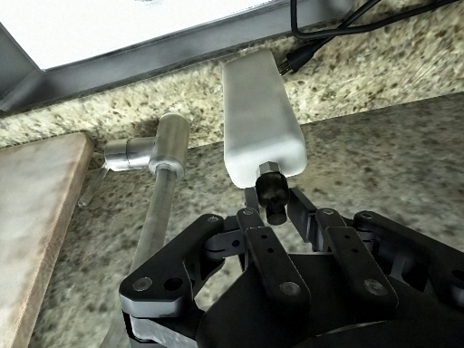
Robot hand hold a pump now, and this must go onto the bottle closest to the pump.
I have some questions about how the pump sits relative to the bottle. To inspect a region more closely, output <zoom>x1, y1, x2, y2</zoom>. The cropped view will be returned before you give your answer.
<zoom>220, 130, 320, 230</zoom>
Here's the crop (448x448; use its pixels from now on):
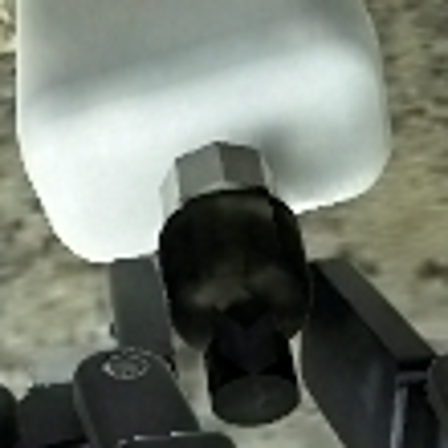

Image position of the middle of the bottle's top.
[223, 219]

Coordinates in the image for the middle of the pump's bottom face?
[228, 239]

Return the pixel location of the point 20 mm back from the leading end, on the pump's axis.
[245, 342]

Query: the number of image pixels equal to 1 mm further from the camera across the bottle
3.8

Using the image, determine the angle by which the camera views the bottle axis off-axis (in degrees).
50°

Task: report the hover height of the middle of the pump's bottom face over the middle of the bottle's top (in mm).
7 mm

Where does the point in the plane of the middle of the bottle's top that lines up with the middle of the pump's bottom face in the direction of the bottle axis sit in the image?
[222, 207]

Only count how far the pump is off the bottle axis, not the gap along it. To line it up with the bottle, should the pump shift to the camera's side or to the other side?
the other side

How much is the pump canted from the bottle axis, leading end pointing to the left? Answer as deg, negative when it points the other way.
-1

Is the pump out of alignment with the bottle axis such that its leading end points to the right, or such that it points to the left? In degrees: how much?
right, 1°
